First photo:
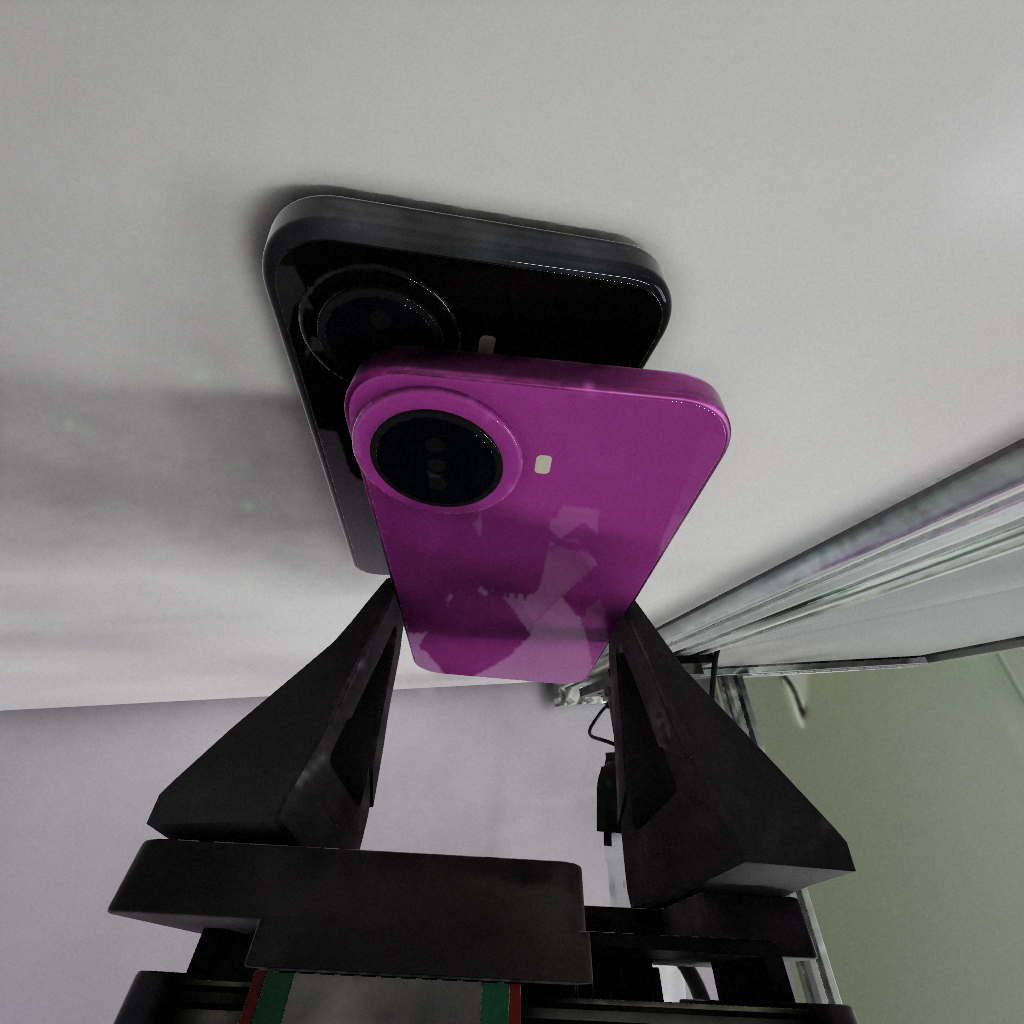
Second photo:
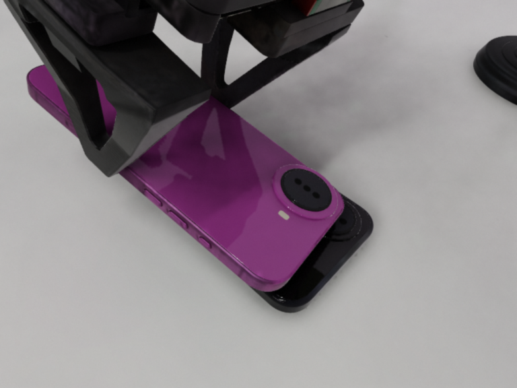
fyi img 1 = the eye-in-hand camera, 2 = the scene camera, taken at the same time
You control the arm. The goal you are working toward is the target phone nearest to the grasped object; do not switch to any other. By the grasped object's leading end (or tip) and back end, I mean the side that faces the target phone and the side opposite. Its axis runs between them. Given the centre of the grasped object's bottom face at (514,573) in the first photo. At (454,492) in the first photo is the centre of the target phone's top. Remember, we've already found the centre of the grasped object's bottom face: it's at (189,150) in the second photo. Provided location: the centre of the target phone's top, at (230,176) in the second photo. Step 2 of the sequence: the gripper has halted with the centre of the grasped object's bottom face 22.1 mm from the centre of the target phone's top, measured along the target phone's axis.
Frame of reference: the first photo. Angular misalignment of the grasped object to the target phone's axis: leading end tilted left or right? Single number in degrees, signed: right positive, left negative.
8
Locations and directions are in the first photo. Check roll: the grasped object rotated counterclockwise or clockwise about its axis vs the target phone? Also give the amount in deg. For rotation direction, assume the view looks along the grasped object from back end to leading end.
7 deg counterclockwise
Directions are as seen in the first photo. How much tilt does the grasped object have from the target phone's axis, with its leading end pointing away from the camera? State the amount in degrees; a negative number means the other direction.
11
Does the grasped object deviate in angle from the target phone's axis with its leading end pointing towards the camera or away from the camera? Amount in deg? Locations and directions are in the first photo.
11 deg away
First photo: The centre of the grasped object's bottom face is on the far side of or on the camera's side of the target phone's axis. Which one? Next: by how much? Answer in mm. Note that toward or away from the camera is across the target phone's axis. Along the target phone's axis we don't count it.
13 mm to the far side
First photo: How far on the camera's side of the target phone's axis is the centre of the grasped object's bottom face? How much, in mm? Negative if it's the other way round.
-13
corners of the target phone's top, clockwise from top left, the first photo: (236,212), (701,282), (520,576), (355,576)
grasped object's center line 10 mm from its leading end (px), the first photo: (512,603)
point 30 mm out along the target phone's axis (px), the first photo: (456,589)
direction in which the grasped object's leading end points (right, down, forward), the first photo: [0.06, -0.77, 0.63]
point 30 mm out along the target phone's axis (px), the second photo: (232,131)
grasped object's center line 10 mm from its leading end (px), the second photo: (193,135)
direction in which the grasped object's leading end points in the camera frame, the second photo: [-0.33, 0.64, 0.70]
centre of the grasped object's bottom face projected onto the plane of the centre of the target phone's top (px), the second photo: (191,182)
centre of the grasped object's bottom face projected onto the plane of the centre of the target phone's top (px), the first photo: (508,509)
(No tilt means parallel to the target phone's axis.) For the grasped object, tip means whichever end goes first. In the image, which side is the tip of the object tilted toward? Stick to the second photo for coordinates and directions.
Left
